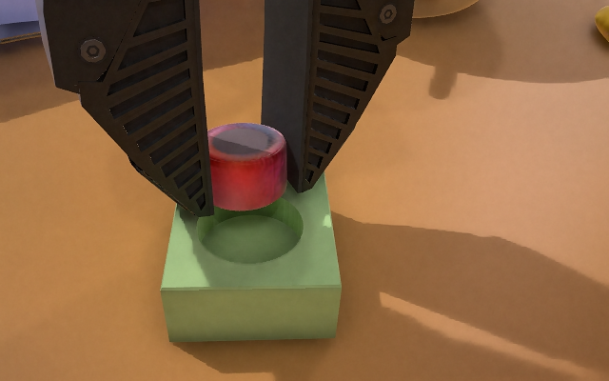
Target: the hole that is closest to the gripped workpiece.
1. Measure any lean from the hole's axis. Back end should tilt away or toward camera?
toward
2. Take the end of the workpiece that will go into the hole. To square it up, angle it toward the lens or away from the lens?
Away from the lens
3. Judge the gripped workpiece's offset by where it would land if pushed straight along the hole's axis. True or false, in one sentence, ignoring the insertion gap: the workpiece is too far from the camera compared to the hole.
True, it is too far from the camera.
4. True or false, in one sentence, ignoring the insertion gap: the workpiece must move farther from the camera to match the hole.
False, it must not move farther from the camera.
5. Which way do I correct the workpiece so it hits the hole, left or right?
right
